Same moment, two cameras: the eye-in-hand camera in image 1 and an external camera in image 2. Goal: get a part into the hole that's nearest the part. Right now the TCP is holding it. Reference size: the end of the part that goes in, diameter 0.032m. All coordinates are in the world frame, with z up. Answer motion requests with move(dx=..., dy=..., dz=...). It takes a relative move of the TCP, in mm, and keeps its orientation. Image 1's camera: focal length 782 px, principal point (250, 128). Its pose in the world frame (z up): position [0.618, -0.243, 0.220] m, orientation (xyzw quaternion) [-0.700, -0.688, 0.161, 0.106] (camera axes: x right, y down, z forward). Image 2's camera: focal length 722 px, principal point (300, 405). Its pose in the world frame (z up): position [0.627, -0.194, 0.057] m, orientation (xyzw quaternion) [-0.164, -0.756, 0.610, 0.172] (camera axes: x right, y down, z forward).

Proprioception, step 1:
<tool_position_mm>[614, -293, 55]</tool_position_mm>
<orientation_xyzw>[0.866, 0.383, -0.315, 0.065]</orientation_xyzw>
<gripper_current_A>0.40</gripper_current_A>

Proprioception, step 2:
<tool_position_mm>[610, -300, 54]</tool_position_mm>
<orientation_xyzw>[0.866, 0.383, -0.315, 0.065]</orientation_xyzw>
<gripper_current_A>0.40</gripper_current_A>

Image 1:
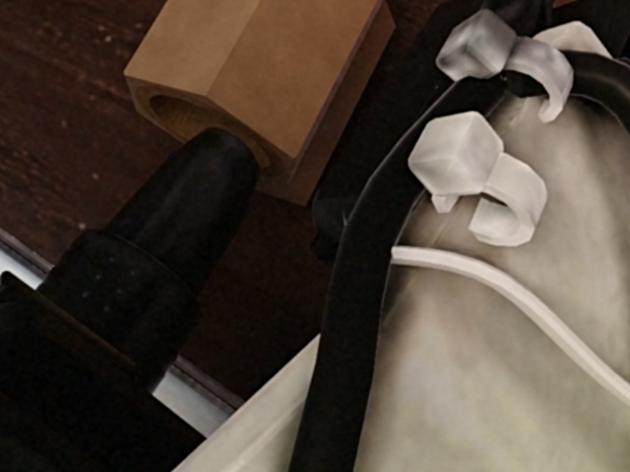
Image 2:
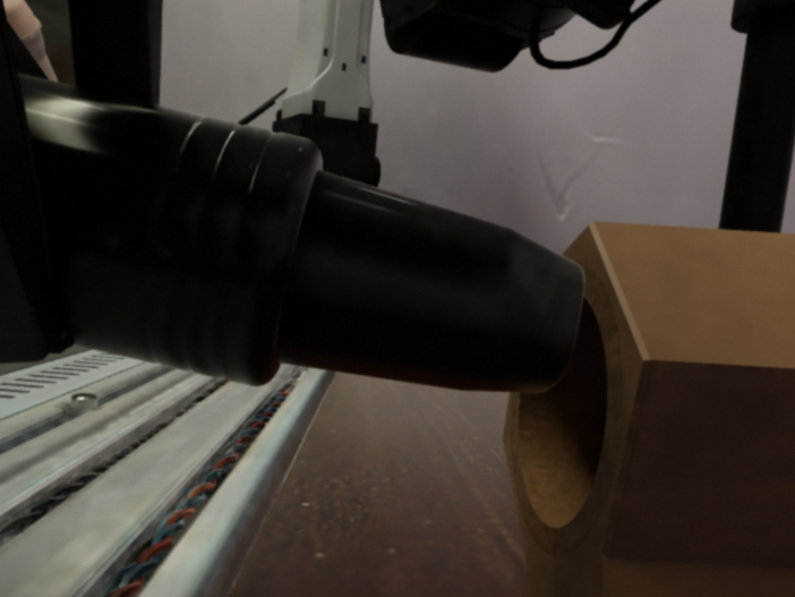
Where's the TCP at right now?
[610, -300, 54]

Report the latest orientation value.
[0.866, 0.383, -0.315, 0.065]

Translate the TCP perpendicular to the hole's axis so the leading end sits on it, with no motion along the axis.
move(dx=-5, dy=-10, dz=-12)

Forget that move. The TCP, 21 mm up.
move(dx=0, dy=0, dz=21)
